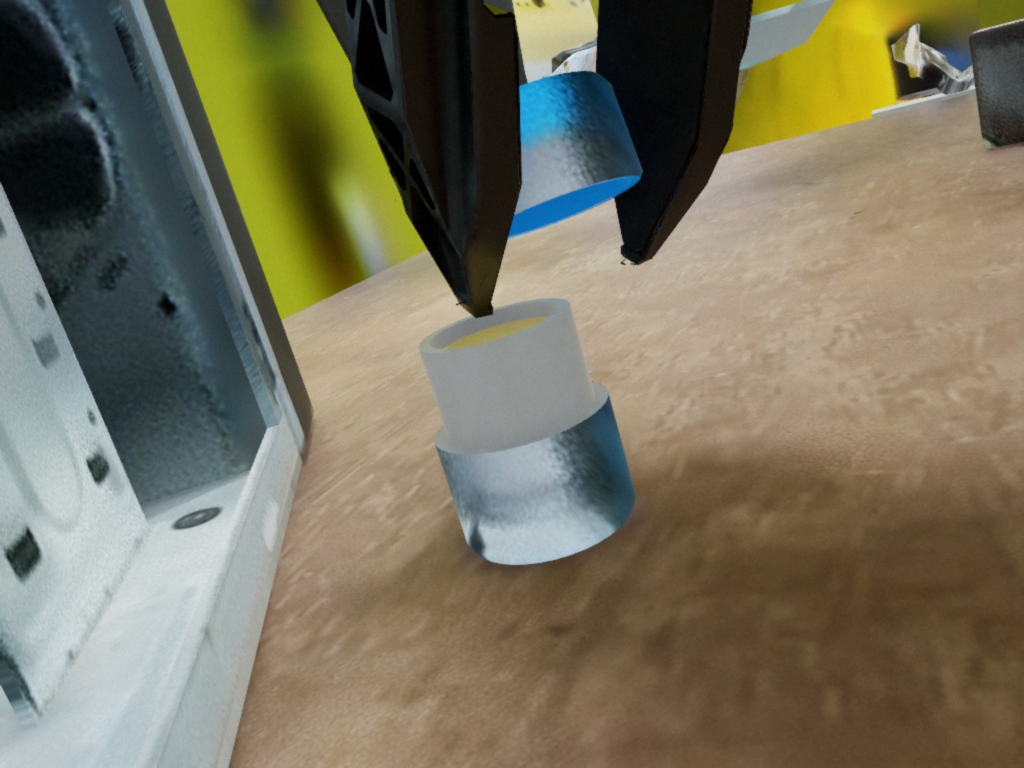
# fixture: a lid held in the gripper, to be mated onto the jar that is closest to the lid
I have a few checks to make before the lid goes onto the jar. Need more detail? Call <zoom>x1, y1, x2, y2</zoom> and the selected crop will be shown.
<zoom>320, 0, 850, 530</zoom>
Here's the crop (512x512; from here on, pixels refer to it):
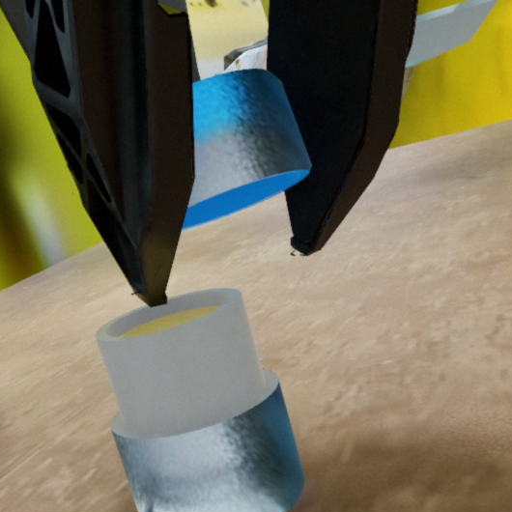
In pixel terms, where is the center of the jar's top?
x=167, y=313
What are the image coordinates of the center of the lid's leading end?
x=227, y=204
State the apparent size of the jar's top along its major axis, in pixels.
152
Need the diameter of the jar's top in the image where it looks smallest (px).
32
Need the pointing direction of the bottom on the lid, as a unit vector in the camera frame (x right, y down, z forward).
[0.34, 0.94, 0.02]
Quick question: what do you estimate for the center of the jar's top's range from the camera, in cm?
16.1 cm
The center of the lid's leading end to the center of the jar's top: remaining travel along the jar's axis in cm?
1.43 cm
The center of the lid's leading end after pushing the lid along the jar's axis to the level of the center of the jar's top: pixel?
x=247, y=278
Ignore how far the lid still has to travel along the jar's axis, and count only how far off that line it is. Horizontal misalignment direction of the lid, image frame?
right
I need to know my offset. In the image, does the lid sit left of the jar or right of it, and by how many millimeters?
Right of it, 15.6 mm
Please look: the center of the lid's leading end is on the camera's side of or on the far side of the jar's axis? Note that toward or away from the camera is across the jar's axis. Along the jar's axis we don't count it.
far side
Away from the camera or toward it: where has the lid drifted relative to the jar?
Away from it
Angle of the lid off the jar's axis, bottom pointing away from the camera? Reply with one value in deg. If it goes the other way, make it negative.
-15
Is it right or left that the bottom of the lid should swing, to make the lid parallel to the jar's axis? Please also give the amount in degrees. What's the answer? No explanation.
4° left
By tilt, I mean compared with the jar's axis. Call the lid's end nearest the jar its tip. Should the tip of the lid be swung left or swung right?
It should be swung left.
